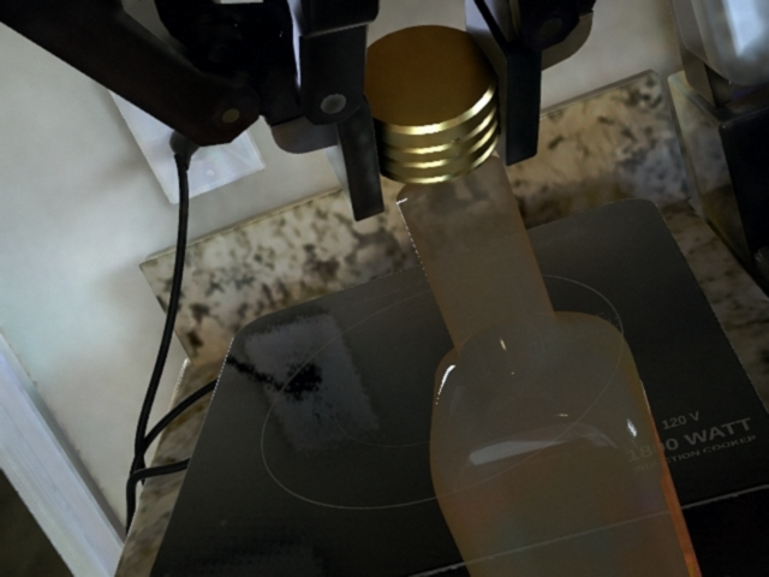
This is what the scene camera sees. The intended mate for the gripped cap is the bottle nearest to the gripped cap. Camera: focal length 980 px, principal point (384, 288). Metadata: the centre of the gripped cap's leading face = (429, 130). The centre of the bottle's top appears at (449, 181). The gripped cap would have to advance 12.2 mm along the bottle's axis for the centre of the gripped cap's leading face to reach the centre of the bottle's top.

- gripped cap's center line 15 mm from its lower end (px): (422, 79)
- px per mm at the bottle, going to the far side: 1.6
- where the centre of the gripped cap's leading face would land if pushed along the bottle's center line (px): (447, 180)

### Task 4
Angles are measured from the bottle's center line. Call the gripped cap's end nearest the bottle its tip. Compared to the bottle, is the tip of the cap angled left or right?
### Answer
Left.

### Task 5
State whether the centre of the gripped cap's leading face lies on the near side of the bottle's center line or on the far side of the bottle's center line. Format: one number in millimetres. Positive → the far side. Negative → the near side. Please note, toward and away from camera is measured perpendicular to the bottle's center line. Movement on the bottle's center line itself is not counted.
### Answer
+0.3

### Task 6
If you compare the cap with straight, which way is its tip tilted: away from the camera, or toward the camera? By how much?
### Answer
Away from the camera, 30 degrees
